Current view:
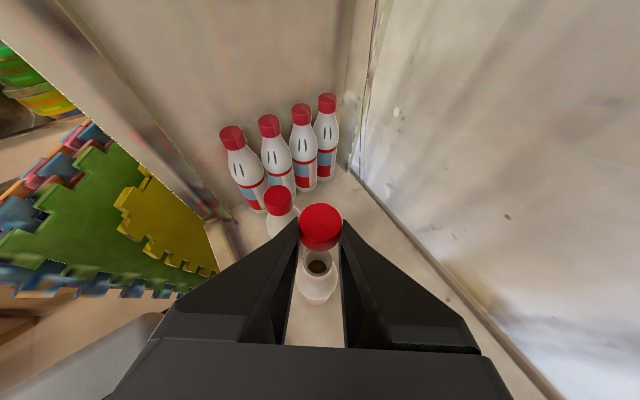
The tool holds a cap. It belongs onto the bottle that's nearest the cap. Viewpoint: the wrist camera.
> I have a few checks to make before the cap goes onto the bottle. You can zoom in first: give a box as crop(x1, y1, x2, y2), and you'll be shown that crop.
crop(260, 190, 370, 300)
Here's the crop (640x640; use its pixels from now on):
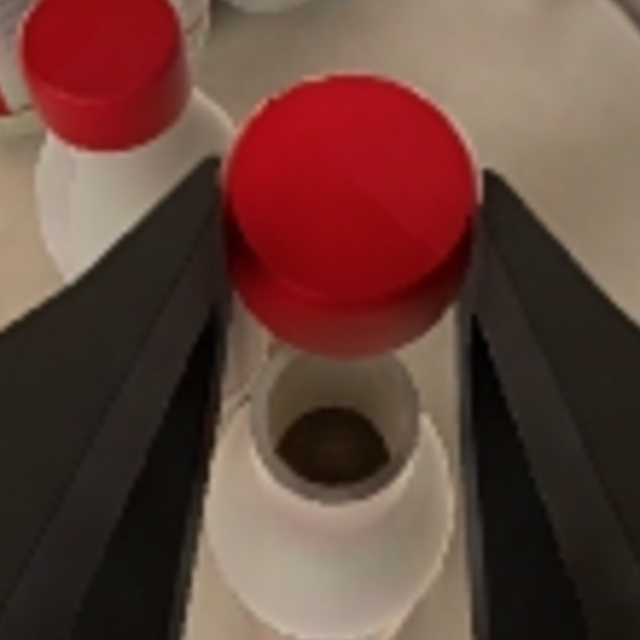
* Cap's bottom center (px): (347, 238)
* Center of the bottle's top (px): (335, 413)
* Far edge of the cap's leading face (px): (354, 129)
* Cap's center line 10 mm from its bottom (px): (350, 199)
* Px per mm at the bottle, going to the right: 8.1
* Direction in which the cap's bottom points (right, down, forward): [-0.03, 0.51, 0.86]
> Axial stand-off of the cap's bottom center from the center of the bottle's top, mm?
Unclear when looking along the axis: about 28 to 43 mm. A look from the side would help.
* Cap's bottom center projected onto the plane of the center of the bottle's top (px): (341, 338)
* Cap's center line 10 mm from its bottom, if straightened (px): (350, 197)
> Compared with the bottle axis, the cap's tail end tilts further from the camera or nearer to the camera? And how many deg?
Nearer, 1°
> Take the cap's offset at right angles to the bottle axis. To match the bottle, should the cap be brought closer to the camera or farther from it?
Closer
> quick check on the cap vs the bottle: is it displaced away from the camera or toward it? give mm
away from the camera, 9.4 mm
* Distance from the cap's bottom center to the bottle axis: 9.4 mm
